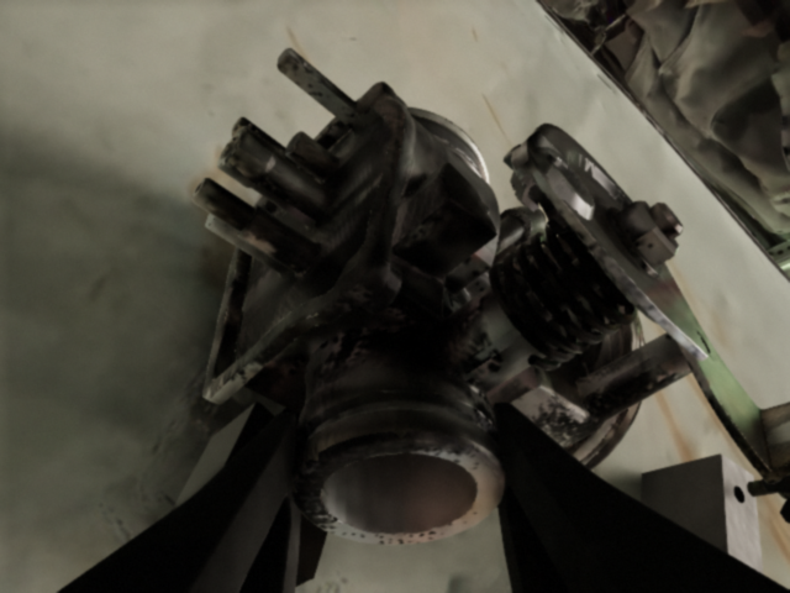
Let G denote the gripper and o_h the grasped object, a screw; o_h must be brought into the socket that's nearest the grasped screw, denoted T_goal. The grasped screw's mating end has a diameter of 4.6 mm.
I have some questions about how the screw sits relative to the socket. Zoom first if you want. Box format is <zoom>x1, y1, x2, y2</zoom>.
<zoom>660, 420, 790, 550</zoom>
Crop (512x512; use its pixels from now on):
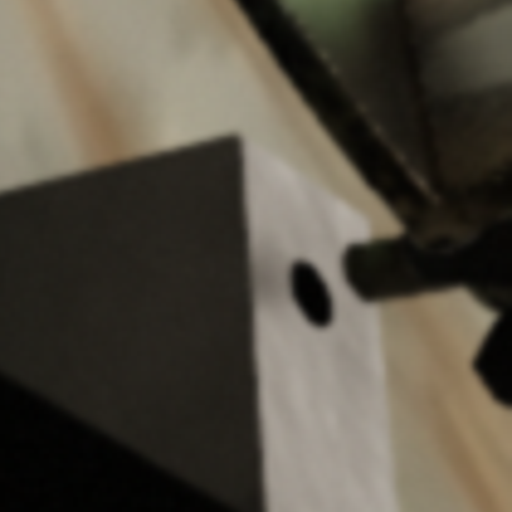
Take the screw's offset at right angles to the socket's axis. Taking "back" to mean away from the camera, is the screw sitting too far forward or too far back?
too far back
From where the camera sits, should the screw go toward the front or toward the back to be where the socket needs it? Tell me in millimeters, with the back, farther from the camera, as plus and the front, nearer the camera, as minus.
-1.6 mm
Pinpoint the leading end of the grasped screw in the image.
(357, 274)
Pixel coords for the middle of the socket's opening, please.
(311, 294)
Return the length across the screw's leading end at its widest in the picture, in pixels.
63
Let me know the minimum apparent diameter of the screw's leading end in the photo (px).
31
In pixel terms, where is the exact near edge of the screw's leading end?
(341, 277)
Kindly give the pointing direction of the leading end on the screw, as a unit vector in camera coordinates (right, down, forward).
[-0.50, 0.39, 0.77]
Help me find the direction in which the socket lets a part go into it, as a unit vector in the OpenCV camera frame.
[-0.53, 0.41, 0.74]
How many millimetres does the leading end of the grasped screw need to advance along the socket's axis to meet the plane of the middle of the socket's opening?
3.4 mm
